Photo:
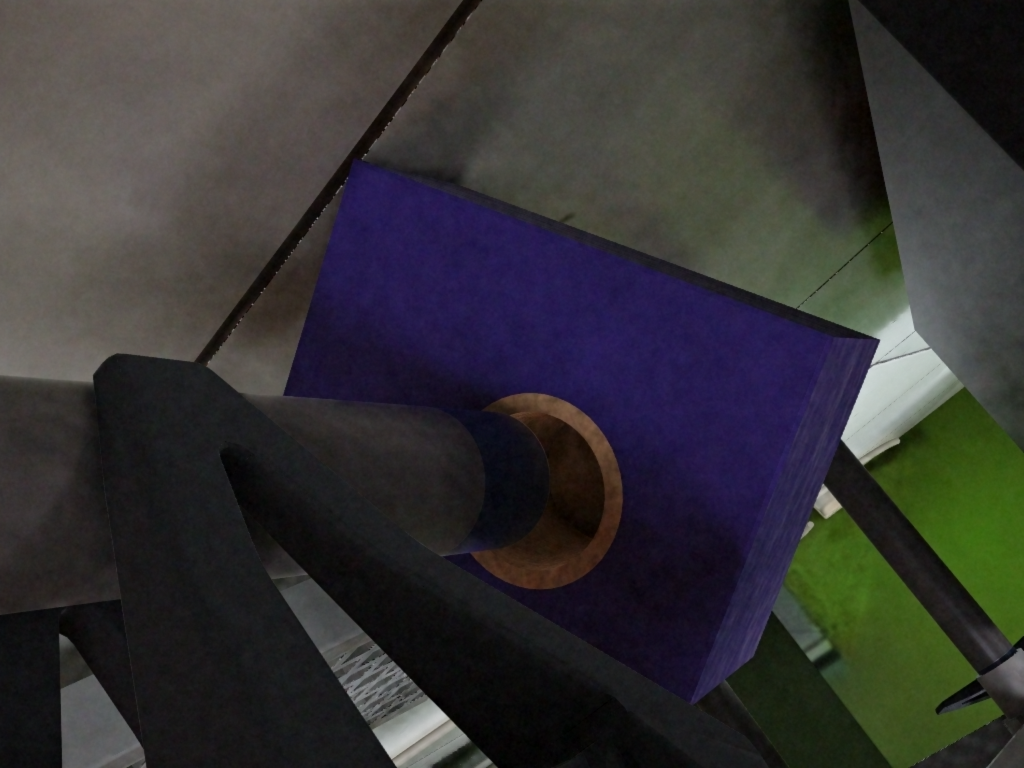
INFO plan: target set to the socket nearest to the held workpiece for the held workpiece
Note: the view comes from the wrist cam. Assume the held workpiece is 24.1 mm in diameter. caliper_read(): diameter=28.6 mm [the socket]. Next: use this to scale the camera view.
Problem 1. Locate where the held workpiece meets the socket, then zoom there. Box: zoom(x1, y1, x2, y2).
zoom(340, 290, 690, 640)
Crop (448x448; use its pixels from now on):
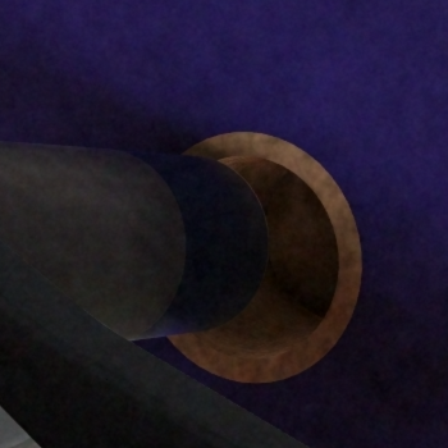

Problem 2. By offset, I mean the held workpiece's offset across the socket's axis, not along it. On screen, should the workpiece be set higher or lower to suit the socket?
lower

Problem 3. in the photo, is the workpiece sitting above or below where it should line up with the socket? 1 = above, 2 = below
1

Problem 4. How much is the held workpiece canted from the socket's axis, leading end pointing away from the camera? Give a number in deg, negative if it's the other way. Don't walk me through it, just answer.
-0.4

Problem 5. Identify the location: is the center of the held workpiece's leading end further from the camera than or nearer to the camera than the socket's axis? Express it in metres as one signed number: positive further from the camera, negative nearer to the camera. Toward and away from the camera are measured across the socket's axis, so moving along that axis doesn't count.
0.0030

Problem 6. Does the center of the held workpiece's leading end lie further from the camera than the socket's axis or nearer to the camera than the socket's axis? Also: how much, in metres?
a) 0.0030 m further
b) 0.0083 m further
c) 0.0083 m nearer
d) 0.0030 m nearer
a

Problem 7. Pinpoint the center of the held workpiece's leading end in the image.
[193, 243]

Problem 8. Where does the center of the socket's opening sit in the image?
[245, 257]

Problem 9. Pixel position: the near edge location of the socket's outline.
[336, 238]

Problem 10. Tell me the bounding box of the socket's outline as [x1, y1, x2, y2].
[157, 156, 338, 358]

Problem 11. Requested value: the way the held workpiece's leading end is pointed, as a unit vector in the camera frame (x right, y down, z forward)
[0.49, 0.06, 0.87]

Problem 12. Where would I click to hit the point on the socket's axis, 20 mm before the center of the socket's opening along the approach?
[174, 273]

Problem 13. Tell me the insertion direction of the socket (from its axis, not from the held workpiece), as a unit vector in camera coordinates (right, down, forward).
[0.47, -0.02, 0.88]

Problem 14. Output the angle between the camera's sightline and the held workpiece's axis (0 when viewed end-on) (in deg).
30.6 deg

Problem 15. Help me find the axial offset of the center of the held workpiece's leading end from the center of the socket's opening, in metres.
0.0084 m

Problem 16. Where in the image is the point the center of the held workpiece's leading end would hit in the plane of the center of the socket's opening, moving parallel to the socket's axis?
[221, 237]

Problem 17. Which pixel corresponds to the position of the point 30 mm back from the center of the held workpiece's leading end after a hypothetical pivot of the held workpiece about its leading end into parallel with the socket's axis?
[70, 267]

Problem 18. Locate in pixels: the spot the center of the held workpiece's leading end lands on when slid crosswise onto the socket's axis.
[217, 264]
